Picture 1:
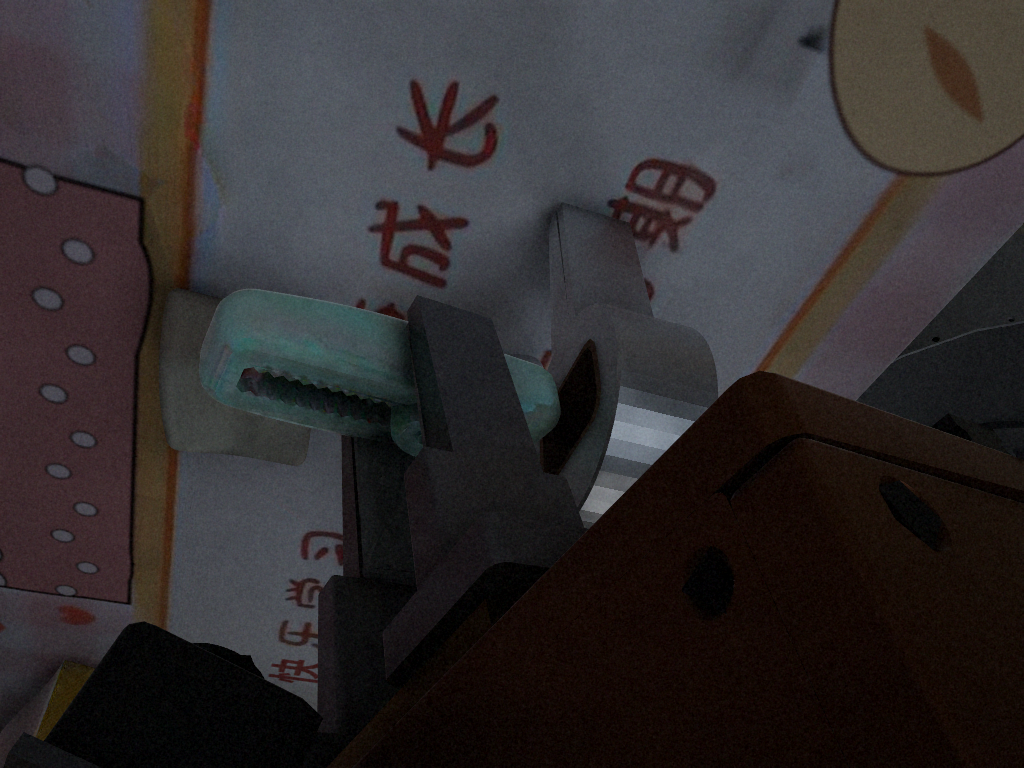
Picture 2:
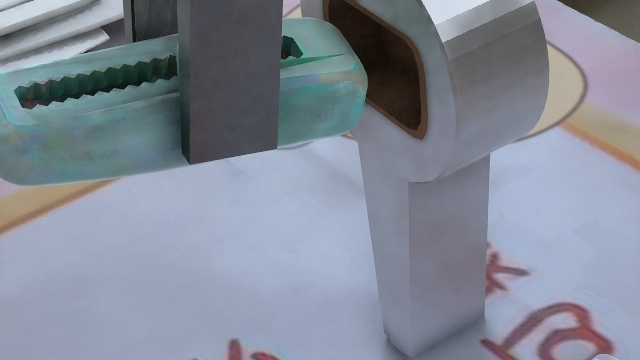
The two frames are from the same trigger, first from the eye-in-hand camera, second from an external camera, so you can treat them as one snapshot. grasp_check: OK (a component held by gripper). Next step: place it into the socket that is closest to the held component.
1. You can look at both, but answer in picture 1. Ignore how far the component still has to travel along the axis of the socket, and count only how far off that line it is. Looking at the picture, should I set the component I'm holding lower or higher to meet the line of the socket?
higher
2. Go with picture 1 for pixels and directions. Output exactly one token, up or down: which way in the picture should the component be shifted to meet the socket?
up
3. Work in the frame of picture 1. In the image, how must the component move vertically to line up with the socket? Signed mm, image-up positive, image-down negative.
+2.1 mm
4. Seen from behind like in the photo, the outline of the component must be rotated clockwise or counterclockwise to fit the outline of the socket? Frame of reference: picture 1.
counterclockwise
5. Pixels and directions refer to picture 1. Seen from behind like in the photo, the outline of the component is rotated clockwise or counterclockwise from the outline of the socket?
clockwise
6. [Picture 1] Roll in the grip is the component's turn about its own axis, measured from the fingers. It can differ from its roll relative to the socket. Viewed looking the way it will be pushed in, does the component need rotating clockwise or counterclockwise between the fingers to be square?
counterclockwise
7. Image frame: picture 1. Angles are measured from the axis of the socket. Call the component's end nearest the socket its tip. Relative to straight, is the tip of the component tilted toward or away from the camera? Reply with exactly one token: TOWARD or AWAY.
AWAY
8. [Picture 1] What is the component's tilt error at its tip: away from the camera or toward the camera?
The tip is off by 13° away from the camera.
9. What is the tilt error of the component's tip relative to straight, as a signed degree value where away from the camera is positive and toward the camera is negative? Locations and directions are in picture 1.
+13°
